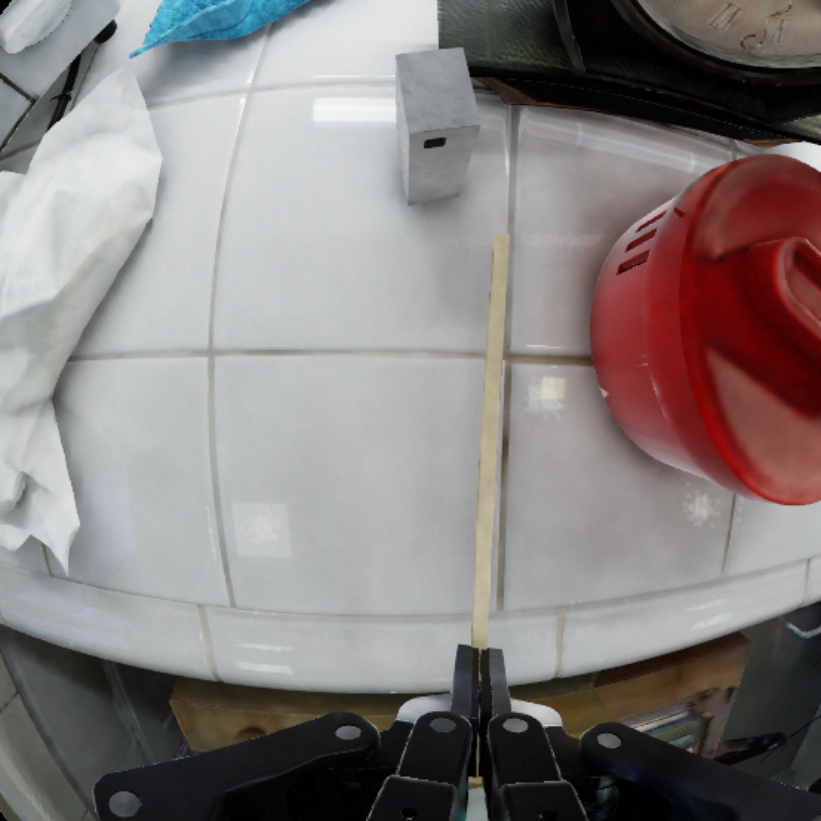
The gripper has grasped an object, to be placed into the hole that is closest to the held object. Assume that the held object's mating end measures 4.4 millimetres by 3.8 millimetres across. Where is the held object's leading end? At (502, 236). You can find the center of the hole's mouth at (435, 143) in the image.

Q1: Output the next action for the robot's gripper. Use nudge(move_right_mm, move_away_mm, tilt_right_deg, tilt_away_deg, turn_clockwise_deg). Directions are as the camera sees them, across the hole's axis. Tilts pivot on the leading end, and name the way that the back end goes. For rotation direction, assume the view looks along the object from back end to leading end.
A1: nudge(-12.6, -8.9, 15, 6, 11)
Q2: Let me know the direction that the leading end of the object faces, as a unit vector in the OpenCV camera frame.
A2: [0.06, -1.00, -0.02]
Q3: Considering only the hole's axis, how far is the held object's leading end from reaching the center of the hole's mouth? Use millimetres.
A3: 28.6 mm
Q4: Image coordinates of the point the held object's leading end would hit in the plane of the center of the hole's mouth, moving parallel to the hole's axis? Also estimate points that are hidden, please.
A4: (482, 147)
